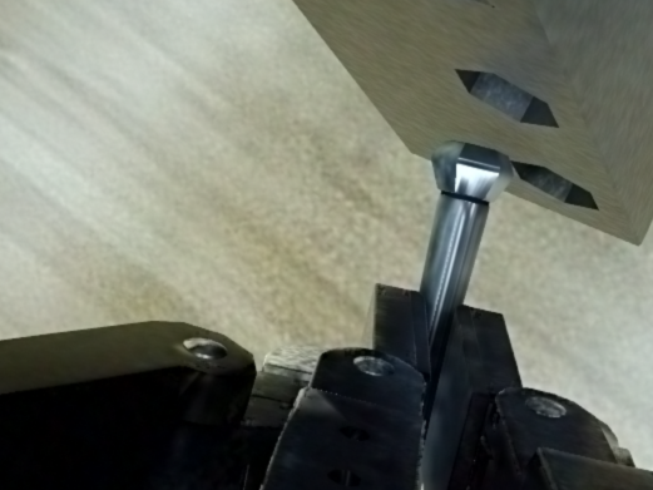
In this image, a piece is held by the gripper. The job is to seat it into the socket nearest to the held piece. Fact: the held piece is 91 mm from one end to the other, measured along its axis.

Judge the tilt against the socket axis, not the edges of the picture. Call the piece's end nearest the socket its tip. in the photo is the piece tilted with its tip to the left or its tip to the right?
left

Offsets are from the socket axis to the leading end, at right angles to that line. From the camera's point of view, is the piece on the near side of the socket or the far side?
The far side.

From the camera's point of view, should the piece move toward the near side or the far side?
Toward the near side.

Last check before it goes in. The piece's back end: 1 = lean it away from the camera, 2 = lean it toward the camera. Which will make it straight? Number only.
2

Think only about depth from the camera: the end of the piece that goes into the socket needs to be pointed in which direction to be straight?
Away from the camera

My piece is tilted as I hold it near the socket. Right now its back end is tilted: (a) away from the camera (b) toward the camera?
a
